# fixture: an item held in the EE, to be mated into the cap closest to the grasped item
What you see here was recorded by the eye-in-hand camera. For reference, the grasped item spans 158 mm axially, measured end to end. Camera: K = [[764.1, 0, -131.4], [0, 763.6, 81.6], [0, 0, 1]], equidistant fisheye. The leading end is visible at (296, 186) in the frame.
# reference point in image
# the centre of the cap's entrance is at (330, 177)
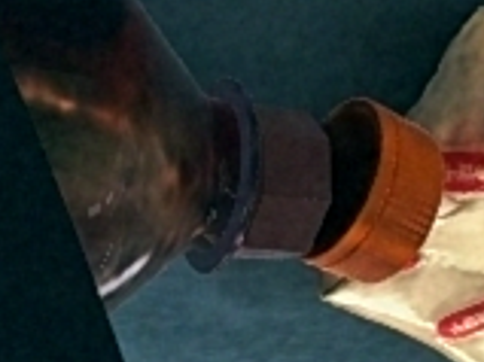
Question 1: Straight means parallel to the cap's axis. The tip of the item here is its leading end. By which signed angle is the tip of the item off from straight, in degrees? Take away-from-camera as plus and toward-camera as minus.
+2°
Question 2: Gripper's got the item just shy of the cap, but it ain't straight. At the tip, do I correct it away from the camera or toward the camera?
Toward
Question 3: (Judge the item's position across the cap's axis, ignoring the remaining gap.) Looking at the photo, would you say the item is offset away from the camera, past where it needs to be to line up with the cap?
No
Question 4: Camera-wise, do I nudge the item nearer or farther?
farther
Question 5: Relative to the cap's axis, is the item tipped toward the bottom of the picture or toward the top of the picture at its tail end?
down
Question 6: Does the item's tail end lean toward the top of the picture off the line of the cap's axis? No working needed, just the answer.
no
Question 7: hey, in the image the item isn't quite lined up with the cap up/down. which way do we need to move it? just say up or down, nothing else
up
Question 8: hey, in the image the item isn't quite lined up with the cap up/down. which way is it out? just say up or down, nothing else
down
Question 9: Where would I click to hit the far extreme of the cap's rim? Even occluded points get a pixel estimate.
(301, 165)
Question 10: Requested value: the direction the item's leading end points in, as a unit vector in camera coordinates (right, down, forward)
[0.99, 0.13, -0.09]
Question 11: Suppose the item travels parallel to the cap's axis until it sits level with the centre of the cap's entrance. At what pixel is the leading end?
(334, 204)
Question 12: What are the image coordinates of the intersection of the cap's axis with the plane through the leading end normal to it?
(293, 160)
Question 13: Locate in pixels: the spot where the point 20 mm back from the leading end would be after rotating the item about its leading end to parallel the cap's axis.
(196, 143)
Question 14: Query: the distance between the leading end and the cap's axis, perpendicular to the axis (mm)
6.4
